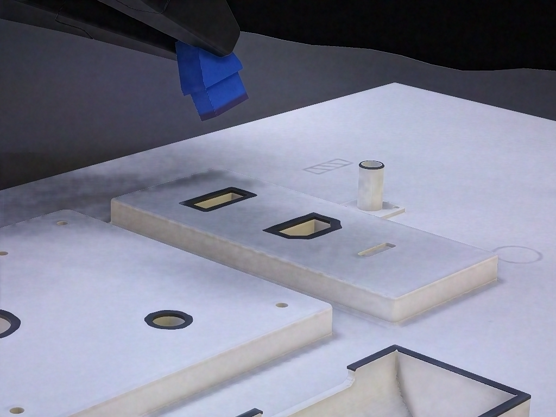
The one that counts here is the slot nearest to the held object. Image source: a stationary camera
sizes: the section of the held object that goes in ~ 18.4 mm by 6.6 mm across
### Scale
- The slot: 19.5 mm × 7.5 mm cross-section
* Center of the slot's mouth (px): (219, 199)
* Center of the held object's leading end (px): (225, 109)
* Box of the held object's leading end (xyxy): [201, 98, 249, 121]
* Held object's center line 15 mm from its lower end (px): (207, 65)
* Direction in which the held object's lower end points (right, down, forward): [0.38, 0.91, 0.17]
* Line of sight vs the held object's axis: 84 degrees
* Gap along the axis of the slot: 28.3 mm
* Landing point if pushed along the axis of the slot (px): (224, 194)
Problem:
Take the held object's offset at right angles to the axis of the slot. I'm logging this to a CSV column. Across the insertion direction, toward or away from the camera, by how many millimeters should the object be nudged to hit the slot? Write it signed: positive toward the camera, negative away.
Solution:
4.5
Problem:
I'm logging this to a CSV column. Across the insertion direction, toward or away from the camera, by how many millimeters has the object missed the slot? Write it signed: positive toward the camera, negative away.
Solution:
-4.5
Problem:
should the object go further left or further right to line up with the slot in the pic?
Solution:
further left
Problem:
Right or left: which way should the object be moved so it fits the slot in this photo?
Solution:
left
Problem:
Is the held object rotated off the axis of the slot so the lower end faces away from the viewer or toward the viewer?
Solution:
Toward
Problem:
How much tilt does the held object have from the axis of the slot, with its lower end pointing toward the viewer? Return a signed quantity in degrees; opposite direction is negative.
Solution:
9
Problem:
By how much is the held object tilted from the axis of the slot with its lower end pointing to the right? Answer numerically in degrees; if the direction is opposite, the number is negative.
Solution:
23
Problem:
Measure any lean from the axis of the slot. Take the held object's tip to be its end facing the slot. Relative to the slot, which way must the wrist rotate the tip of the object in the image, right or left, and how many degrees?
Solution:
Left, 23 degrees
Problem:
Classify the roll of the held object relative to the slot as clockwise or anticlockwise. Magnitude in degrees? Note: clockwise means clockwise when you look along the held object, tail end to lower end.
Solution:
10 degrees anticlockwise
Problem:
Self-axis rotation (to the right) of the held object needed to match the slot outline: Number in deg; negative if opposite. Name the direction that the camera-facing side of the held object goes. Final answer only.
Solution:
-10
